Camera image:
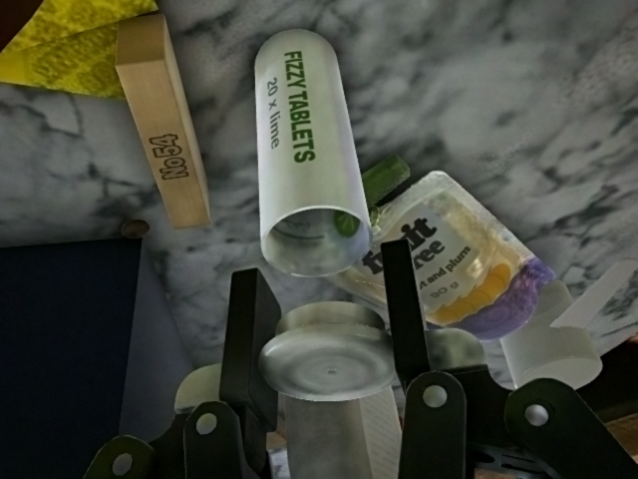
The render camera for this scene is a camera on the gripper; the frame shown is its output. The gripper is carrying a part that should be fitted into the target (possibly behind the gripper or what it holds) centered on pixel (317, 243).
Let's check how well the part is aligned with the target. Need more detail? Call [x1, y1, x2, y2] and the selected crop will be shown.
[210, 150, 470, 410]
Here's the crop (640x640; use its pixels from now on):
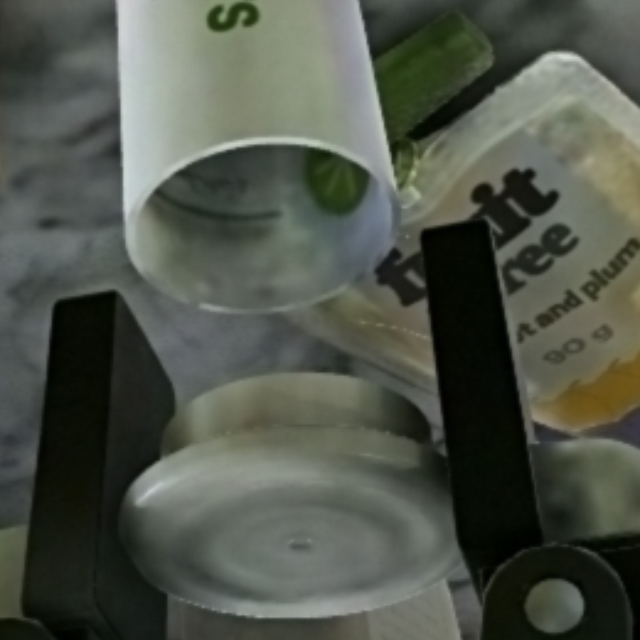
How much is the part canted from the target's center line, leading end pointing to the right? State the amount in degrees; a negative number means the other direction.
4
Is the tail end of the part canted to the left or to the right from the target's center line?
left
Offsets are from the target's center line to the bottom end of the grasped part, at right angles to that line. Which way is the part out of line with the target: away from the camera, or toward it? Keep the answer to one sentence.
It is out of line away from the camera.
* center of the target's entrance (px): (264, 231)
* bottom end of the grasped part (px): (296, 446)
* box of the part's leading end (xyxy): [161, 372, 431, 511]
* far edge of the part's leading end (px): (304, 511)
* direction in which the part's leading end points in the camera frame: [-0.02, -0.77, 0.63]
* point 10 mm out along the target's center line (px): (273, 305)
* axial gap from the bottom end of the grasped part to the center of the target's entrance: 22.9 mm
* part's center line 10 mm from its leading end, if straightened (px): (307, 535)
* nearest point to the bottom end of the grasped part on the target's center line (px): (286, 410)
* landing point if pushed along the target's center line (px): (274, 269)
